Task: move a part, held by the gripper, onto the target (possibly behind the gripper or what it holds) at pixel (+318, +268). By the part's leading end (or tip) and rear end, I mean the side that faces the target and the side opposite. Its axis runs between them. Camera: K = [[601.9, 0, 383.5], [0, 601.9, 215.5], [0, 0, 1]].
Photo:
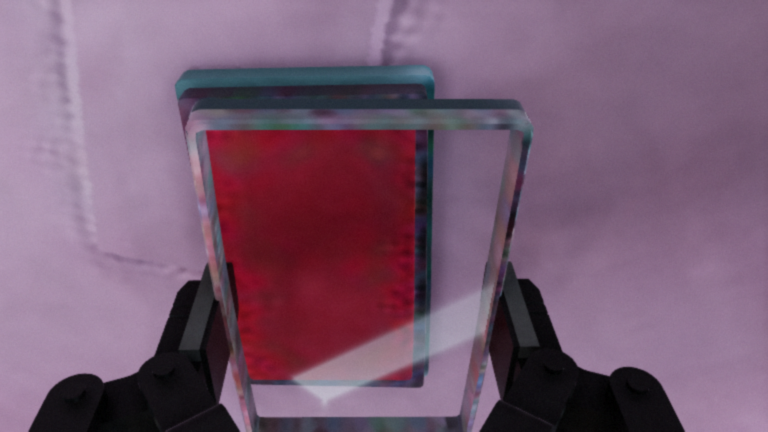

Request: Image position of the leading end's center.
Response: (358, 297)
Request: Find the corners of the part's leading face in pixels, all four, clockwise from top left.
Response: (184, 98), (527, 99), (465, 419), (249, 424)
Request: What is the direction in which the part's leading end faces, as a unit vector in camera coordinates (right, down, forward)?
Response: [-0.04, -0.62, 0.78]
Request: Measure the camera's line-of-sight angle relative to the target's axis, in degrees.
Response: 40
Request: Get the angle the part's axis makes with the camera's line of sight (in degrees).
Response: 46
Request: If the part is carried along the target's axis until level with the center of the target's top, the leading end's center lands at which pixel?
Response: (362, 247)
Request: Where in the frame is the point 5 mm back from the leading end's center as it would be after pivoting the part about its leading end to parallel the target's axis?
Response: (357, 309)
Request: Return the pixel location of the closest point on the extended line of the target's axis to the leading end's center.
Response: (310, 319)
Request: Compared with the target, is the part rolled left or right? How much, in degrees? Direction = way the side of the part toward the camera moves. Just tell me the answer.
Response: 3° right
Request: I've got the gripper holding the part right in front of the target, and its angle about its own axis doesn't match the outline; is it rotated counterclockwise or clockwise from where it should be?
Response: It's rotated 3° clockwise from where it should be.
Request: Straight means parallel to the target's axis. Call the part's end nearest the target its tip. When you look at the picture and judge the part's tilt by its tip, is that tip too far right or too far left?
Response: The tip is too far left.
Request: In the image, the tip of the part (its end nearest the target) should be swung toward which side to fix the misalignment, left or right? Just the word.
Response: right
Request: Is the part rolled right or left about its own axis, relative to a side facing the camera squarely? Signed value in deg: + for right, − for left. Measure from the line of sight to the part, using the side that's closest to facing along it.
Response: 0
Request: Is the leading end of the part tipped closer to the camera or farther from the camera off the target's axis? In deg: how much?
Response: 4° closer
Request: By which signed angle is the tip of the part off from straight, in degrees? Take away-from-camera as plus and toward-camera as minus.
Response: -4°
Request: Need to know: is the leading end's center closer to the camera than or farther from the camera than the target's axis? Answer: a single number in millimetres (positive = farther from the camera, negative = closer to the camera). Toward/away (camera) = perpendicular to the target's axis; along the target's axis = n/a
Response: -11.1
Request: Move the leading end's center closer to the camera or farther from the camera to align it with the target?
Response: Farther
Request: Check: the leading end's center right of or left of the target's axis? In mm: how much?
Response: 13.3 mm right
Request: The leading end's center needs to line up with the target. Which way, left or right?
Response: Left
